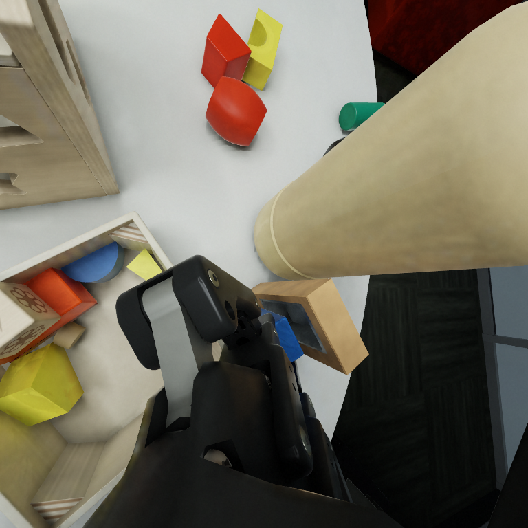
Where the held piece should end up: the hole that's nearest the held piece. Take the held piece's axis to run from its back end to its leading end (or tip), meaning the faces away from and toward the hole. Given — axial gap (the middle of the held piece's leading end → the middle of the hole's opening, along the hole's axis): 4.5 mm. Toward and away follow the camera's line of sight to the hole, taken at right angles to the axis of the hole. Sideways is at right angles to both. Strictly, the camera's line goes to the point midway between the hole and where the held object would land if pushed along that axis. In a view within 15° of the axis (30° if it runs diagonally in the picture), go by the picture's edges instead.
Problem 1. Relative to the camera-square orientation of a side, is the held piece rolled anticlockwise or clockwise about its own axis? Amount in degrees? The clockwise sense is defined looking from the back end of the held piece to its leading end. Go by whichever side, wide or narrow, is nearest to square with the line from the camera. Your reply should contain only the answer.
clockwise, 19.1°
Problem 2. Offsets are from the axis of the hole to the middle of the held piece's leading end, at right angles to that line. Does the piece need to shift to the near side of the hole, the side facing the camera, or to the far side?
near
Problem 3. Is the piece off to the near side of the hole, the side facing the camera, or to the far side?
far
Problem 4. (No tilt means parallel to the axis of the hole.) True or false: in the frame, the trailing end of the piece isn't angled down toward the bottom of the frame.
True
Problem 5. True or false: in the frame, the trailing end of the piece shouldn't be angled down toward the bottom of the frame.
False
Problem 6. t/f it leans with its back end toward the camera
false
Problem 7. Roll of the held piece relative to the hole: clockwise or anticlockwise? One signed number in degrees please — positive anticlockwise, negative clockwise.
+2.1
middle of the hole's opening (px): (287, 321)
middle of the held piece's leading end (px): (279, 327)
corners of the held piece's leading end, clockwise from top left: (261, 307), (286, 316), (305, 354), (275, 335)
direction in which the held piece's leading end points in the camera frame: [0.85, -0.44, 0.29]
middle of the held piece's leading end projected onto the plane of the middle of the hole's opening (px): (284, 324)
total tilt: 6.1°
